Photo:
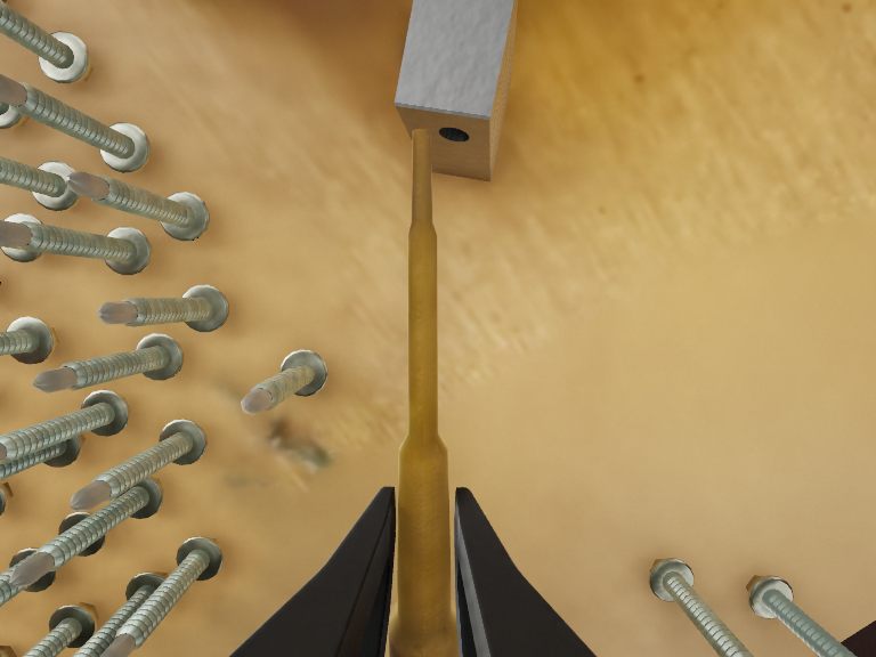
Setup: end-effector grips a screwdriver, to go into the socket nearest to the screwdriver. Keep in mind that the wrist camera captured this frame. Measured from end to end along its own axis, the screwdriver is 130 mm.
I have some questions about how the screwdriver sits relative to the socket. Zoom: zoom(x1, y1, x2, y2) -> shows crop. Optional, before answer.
zoom(240, 0, 600, 360)
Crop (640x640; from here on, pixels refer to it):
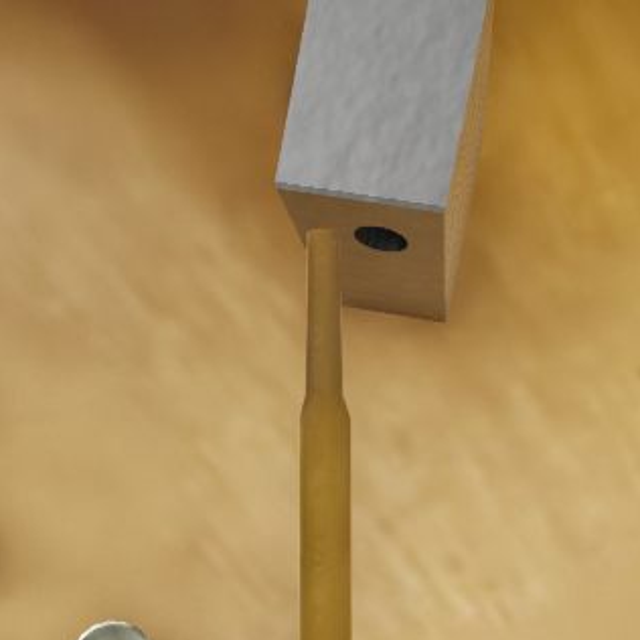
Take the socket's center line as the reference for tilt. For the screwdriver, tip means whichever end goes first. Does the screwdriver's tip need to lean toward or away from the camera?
It needs to lean away from the camera.
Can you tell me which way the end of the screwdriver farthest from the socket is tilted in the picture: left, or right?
Right
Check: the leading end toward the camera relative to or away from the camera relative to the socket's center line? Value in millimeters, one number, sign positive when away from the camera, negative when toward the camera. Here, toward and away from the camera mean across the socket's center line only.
-13
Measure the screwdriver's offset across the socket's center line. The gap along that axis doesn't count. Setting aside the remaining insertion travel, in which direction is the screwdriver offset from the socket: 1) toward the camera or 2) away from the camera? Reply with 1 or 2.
1
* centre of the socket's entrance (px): [380, 239]
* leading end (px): [323, 233]
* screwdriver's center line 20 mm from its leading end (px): [324, 422]
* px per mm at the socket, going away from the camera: 3.1
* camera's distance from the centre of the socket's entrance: 10.3 cm
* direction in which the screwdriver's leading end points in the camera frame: [0.00, -0.98, -0.18]
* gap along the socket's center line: 5 mm
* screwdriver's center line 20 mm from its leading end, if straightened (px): [288, 417]
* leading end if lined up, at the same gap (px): [372, 283]
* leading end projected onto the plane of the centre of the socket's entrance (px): [333, 181]
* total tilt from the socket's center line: 13°
